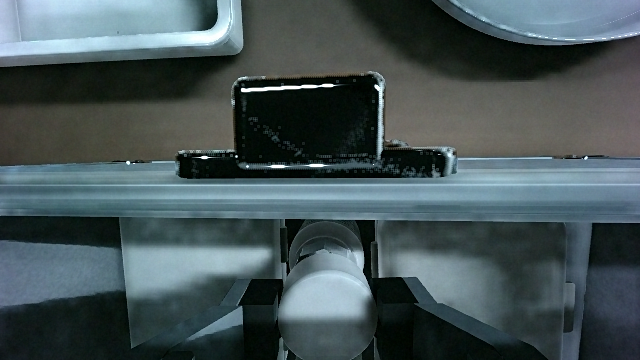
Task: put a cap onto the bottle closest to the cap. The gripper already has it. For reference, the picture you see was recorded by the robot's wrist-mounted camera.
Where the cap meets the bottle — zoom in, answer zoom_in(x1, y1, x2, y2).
zoom_in(230, 200, 390, 360)
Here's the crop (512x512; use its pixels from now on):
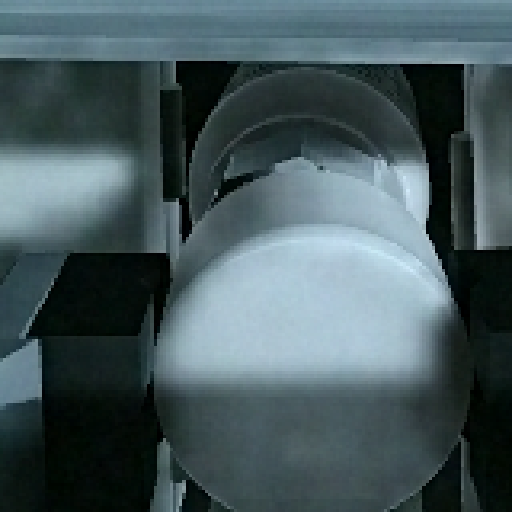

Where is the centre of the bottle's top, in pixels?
(295,260)

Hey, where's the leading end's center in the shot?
(307,300)

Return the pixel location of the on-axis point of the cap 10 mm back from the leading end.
(311,358)

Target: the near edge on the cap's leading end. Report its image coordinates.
(327,169)

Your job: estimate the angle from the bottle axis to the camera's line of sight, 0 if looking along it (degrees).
28°

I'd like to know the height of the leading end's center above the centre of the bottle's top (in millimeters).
5 mm

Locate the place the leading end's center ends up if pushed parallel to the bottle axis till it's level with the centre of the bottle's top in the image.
(310,278)

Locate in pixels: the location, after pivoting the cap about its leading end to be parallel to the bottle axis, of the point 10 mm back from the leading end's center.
(300,357)

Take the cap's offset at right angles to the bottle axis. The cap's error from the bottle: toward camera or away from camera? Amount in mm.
Away from camera, 2 mm.

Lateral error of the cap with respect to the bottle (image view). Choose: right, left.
Right

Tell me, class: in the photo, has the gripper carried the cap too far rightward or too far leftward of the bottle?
It has carried it too far rightward.

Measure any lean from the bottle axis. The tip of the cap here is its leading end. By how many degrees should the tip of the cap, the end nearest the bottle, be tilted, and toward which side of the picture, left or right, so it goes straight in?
6° to the right

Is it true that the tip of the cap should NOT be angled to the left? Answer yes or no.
yes
